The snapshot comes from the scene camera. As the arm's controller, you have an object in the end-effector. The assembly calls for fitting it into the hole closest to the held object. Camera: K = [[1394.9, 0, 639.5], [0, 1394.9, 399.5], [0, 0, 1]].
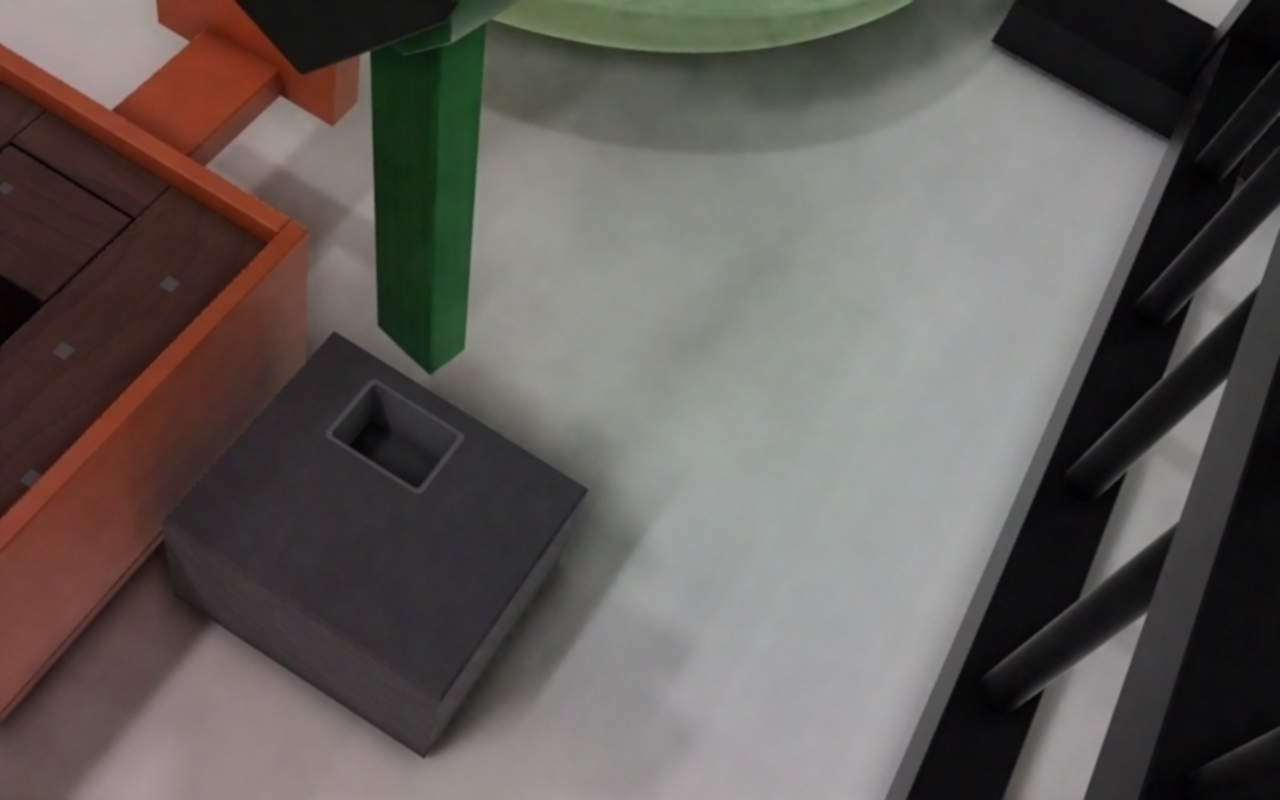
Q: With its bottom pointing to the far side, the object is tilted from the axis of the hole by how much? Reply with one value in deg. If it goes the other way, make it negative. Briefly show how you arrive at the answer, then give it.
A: If it were straight, the object would be seen about 32° from end-on
It's seen about 33° from end-on
Its upper end leans 33 - 32 = 1° to the far side, so its bottom points to the near side
=> -1

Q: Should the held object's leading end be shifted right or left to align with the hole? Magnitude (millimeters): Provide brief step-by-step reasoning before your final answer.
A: Bottom at (420, 358), hole at (395, 435)
Gap along the axis ≈ 22.8 mm
Pushed straight in, it lands at (407, 443)
Its miss has a component of 13.1 px right
Scale that way ≈ 7.16 px/mm
Offset = 13.1 / 7.16 = 1.8 mm
=> 1.8 mm left

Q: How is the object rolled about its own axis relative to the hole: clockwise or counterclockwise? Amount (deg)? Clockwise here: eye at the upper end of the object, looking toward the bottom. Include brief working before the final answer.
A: Across its bottom, its midline runs from (411, 365) to (430, 351)
Matched to the hole, that would run from (413, 366) to (428, 349)
So it's rolled about 13° clockwise
=> 13 degrees clockwise

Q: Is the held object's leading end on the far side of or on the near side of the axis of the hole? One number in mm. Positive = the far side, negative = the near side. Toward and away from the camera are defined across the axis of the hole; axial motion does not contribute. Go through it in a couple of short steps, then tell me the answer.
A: Bottom at (420, 358), hole at (395, 435)
Gap along the axis ≈ 22.8 mm
Pushed straight in, it lands at (407, 443)
Its miss has a component of 6.1 px to the near side
Scale that way ≈ 6.2 px/mm
Offset = 6.1 / 6.2 = 1.0 mm
=> -1.0

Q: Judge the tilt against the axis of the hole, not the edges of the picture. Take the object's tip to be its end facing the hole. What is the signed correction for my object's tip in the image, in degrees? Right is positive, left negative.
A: -4°

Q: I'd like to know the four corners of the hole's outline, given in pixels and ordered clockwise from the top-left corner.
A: (374, 382), (459, 435), (417, 489), (329, 434)

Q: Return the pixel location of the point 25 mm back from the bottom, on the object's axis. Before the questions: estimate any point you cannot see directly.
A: (423, 235)

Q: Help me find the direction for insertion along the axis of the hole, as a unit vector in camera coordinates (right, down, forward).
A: [-0.21, 0.50, 0.84]

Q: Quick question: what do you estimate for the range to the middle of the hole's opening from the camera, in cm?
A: 20.1 cm

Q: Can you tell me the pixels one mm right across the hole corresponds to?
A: 7.2

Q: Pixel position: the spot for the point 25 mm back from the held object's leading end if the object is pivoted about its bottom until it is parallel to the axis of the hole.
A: (439, 241)

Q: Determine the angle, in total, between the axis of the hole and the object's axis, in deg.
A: 4
